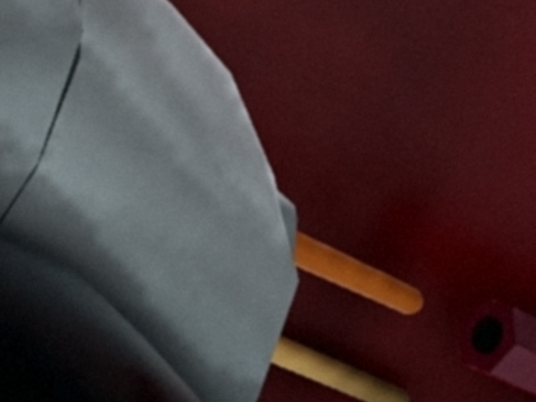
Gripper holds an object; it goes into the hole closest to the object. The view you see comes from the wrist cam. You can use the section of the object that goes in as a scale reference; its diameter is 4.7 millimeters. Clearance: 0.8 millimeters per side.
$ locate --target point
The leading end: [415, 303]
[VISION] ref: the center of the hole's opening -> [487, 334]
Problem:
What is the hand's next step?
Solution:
Swing the object's tail end 5° farther from the camera, pivoting on its leading end. Shift the object 6.6 mm closer to the camera. Then push it straight in.
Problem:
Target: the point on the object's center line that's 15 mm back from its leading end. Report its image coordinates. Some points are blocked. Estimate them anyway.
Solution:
[354, 275]
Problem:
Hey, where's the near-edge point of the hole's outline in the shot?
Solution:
[501, 341]
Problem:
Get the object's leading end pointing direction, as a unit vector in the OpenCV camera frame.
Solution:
[0.73, 0.41, 0.55]
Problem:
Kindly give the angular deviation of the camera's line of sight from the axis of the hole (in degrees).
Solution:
44
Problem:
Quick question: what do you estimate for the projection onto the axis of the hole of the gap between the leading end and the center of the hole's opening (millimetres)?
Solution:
10.3
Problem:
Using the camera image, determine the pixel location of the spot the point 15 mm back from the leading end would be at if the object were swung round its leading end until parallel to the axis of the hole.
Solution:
[348, 272]
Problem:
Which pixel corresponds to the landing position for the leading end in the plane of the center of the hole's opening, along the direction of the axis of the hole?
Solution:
[458, 322]
